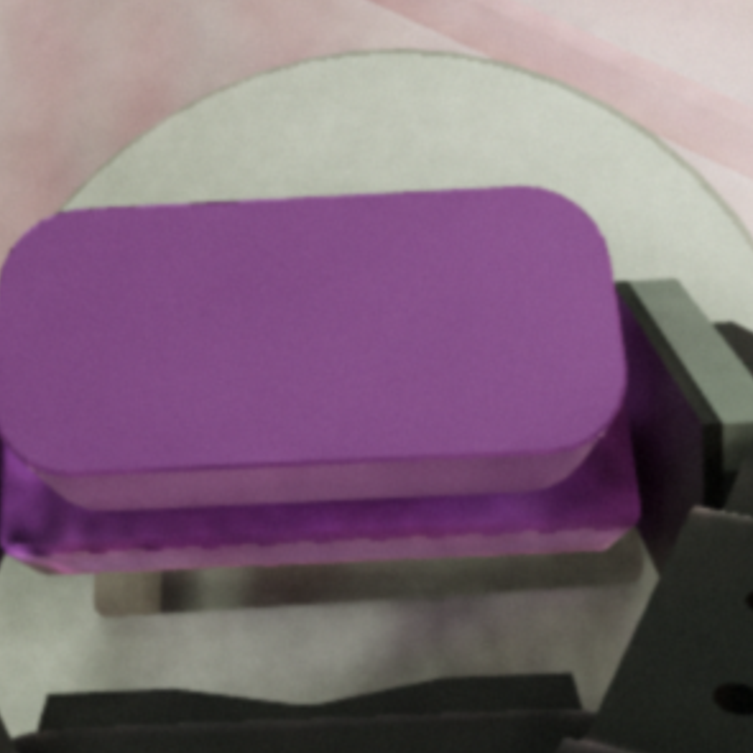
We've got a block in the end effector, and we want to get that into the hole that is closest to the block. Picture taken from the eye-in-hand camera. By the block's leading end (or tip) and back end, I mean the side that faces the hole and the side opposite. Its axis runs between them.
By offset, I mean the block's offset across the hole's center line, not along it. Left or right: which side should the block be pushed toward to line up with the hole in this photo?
right
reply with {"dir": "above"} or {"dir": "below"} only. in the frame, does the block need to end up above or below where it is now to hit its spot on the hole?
{"dir": "below"}
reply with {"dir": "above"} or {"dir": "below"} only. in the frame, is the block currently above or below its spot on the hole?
{"dir": "above"}
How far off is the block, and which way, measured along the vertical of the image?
1.9 mm toward the top
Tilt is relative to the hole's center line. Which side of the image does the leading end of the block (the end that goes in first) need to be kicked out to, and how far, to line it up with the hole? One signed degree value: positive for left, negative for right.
-13.5°
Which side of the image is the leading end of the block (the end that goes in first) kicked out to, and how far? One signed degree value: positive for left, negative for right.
13.5°
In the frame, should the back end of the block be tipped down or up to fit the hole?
up
